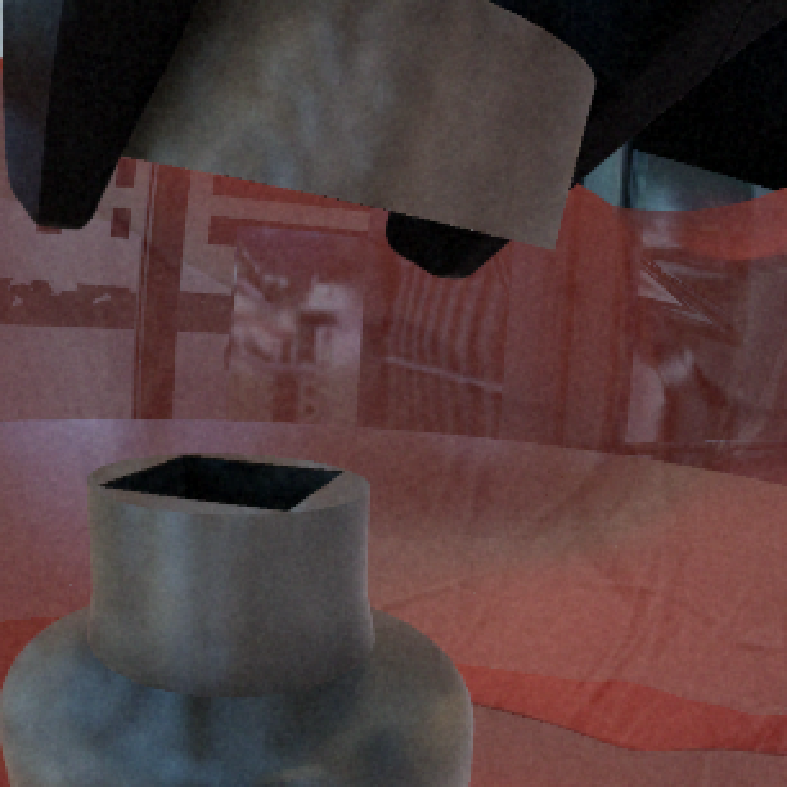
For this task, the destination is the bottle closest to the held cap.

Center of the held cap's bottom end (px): (322, 196)
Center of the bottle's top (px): (228, 478)
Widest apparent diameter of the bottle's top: 284 px
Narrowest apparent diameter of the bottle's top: 62 px
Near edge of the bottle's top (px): (220, 515)
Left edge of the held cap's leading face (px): (95, 151)
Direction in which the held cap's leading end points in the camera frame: [-0.24, 0.95, 0.18]
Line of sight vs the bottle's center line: 78 degrees
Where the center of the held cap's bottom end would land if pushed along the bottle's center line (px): (305, 525)
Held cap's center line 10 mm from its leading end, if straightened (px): (333, 82)
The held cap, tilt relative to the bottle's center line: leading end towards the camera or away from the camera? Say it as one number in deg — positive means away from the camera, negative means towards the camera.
10
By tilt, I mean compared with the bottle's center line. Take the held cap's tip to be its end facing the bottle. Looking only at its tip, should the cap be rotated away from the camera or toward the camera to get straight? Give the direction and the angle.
Toward the camera, 10°
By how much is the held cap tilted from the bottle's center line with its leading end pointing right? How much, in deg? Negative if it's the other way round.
-8
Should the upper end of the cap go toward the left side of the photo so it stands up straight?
Yes
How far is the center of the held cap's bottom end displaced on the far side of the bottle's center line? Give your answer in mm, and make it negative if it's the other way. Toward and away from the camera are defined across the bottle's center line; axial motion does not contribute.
-18
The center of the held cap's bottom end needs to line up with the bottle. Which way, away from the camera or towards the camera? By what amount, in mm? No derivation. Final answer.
Away, 18 mm
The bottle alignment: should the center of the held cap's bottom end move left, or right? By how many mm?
Left, 8 mm
